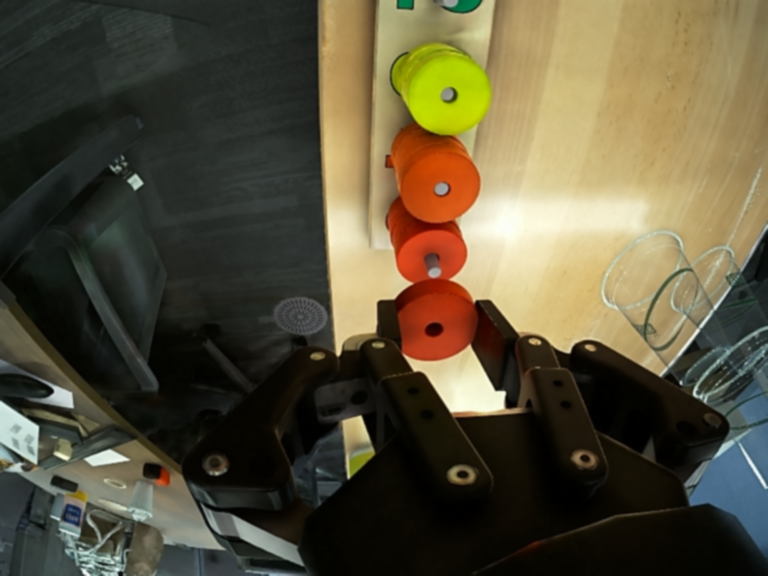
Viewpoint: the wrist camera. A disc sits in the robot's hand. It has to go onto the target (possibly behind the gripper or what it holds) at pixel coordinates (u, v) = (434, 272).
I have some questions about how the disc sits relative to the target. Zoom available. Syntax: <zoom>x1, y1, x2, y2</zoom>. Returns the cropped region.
<zoom>360, 240, 500, 380</zoom>
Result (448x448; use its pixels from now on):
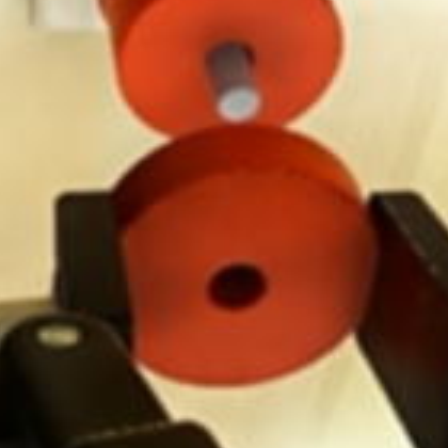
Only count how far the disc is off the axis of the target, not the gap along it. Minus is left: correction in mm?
6.2 mm
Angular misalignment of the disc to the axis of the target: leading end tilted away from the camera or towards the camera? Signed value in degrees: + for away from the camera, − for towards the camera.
10
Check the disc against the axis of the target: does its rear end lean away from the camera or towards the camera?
Towards
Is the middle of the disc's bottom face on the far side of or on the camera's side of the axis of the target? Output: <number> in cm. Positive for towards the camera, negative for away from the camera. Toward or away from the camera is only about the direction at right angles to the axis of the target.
0.51
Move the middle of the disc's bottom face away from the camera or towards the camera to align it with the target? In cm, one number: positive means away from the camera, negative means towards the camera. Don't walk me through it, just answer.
0.51
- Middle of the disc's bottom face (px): (230, 237)
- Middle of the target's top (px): (239, 105)
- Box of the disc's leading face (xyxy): [93, 121, 365, 339]
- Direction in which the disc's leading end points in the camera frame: [-0.05, -0.56, 0.83]
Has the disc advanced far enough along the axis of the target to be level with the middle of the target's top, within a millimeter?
No
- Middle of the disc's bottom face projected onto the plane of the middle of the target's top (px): (193, 92)
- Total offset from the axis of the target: 0.80 cm
